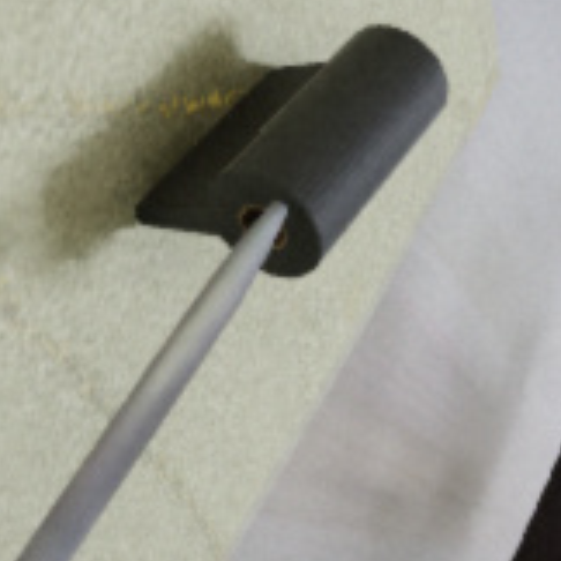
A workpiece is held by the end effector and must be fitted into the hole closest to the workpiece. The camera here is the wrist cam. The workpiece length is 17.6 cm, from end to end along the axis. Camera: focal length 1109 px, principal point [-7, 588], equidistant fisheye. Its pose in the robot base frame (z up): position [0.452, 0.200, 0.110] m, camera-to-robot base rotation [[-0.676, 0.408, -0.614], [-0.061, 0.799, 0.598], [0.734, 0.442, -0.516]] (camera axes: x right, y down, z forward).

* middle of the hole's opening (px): [262, 226]
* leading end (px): [280, 206]
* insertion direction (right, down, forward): [0.62, -0.74, 0.26]
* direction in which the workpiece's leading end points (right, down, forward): [0.56, -0.81, 0.17]
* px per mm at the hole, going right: 6.4
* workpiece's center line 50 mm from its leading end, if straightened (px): [83, 433]
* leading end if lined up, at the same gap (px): [254, 235]
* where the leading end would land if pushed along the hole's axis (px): [288, 197]
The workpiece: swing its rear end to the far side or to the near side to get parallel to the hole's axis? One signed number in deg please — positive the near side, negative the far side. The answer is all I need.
5
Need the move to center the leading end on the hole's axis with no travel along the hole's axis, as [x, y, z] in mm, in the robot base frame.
[-3.9, 7.2, -5.6]
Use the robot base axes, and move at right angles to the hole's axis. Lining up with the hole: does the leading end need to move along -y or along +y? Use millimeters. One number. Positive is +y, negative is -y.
7.2
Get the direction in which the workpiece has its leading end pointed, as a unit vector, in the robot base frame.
[-0.82, -0.58, -0.03]
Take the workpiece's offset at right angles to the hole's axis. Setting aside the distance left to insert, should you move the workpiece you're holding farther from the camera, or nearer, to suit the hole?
Farther
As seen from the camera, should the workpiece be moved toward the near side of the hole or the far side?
far
